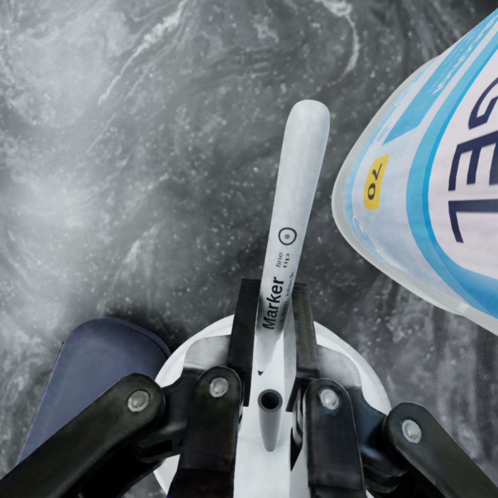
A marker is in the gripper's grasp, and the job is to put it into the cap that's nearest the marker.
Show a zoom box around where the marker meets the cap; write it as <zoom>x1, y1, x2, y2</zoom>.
<zoom>180, 320, 320, 460</zoom>
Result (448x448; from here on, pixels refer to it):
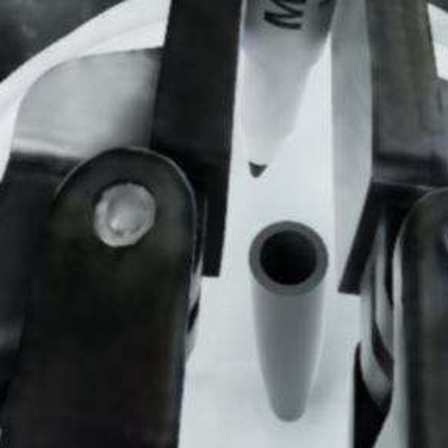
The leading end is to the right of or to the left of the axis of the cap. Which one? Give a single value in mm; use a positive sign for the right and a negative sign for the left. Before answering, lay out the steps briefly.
Leading end at (255, 174), cap at (288, 257)
Gap along the axis ≈ 26.8 mm
Pushed straight in, it lands at (258, 277)
Its miss has a component of 30.0 px to the left
Scale that way ≈ 6.25 px/mm
Offset = 30.0 / 6.25 = 4.8 mm
Answer: -4.8
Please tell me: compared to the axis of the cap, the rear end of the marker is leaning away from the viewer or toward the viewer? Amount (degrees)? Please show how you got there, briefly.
Leading end at (255, 174)
30 mm back along its center line: (278, 57)
If it were straight, that would be at (251, 32)
The difference has a component of 23.6 px toward the viewer
At about 6.11 px/mm, that's 23.6 / 6.11 = 3.9 mm
Its rear end leans asin(3.9 / 30) = 7° that way, so its leading end points away from the viewer
Answer: toward, 7°
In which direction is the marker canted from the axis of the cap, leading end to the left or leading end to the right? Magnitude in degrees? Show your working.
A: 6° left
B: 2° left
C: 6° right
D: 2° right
Leading end at (255, 174)
30 mm back along its center line: (278, 57)
If it were straight, that would be at (251, 32)
The difference has a component of 26.2 px to the right
At about 7.86 px/mm, that's 26.2 / 7.86 = 3.3 mm
Its rear end leans asin(3.3 / 30) = 6° that way, so its leading end points to the left
Answer: A
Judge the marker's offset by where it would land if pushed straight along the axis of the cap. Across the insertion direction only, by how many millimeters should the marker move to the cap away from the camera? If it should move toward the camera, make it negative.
+3.4 mm
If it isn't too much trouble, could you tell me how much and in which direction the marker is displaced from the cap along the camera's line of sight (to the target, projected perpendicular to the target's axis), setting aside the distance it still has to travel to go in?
3.4 mm toward the camera
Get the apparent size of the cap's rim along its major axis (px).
58 px
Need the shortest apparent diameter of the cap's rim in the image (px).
54 px
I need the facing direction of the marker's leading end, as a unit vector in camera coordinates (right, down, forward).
[-0.07, 0.74, 0.67]
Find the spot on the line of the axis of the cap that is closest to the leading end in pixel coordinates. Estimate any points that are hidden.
(288, 154)
